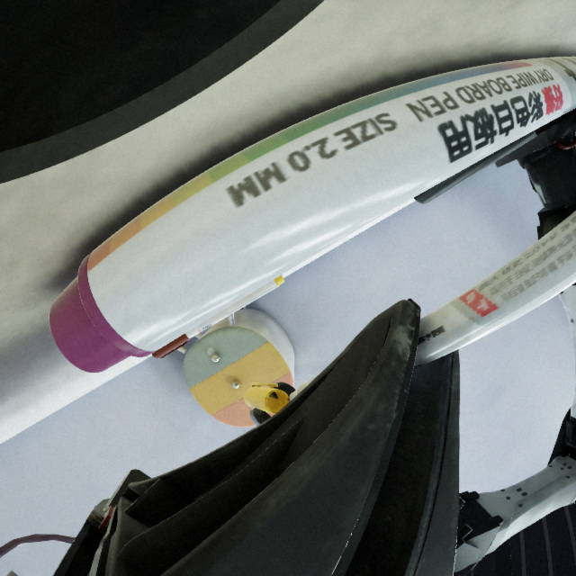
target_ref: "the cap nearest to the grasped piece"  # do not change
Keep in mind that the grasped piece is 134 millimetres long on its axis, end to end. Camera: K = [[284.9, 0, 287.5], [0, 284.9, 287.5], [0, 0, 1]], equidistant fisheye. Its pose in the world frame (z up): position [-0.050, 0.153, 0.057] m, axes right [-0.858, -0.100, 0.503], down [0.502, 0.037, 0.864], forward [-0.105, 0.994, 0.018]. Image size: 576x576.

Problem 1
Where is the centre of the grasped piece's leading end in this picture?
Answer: (288, 399)
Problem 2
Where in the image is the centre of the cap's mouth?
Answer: (277, 401)
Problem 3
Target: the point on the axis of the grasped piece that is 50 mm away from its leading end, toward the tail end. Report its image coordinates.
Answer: (379, 362)
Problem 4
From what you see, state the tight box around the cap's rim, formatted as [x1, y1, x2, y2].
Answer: [266, 390, 287, 412]
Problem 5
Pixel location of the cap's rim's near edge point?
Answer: (266, 399)
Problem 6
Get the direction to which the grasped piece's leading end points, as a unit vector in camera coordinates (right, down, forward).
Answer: [-0.49, 0.49, 0.72]
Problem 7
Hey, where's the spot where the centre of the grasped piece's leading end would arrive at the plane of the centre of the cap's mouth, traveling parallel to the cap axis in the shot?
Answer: (283, 399)
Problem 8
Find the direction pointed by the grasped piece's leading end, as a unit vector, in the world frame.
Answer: [0.59, 0.78, 0.19]
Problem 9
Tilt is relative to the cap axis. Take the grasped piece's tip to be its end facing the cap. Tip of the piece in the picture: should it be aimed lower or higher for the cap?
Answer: higher
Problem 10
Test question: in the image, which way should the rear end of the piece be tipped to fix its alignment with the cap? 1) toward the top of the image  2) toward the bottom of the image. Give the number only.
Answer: 2
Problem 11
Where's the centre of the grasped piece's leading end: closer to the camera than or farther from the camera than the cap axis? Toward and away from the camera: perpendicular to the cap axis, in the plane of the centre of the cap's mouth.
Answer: farther
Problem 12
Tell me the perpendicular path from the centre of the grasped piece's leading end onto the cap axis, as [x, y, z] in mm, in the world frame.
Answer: [2.5, -0.9, -0.5]
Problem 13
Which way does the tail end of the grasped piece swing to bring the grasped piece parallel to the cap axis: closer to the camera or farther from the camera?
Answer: closer
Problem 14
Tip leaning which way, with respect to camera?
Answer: Toward the camera.
